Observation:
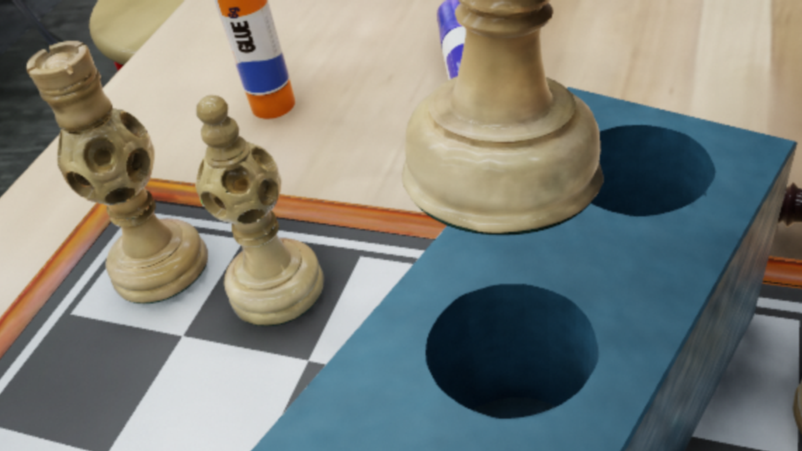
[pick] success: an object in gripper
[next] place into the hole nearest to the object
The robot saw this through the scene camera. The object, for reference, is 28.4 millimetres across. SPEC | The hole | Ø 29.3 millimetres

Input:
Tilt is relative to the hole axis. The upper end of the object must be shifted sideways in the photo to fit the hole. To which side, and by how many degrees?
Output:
Left, 5°

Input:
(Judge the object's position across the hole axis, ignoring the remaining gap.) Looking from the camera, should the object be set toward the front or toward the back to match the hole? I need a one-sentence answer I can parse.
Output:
It should be set toward the front.

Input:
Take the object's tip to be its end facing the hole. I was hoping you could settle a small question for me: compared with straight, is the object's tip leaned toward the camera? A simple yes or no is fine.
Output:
Yes
